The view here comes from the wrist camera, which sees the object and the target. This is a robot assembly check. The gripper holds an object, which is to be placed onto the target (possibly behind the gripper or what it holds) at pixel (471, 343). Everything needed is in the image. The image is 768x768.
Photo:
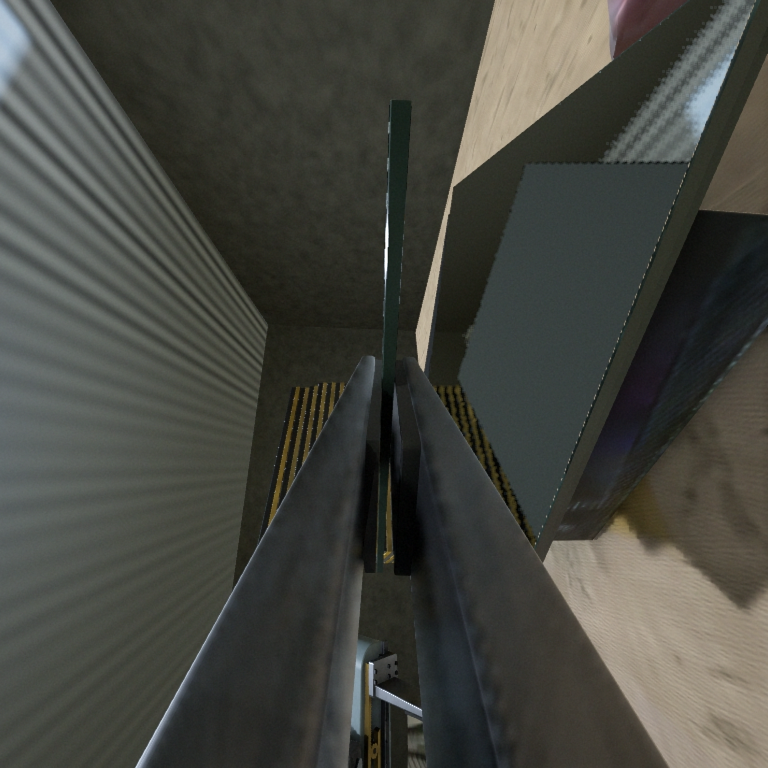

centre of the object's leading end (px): [388, 341]
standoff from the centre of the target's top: 40.8 mm
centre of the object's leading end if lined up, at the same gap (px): [390, 340]
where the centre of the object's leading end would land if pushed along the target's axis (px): [464, 344]
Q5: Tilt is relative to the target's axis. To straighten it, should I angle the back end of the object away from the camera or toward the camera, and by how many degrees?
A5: Toward the camera, 3.5 degrees
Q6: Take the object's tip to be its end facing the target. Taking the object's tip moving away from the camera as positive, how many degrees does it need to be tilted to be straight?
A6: 3.5°
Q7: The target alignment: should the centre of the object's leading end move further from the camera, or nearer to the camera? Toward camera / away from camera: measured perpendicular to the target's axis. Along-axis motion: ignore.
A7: nearer
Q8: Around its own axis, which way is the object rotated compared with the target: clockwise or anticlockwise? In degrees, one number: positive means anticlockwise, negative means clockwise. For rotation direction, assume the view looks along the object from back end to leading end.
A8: -13.1
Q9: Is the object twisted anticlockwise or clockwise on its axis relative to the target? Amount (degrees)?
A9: 13.1° clockwise
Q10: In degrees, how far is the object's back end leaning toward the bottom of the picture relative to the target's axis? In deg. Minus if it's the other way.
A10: 0.5
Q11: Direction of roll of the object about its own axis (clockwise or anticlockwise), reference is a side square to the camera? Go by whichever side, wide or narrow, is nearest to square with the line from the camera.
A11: clockwise
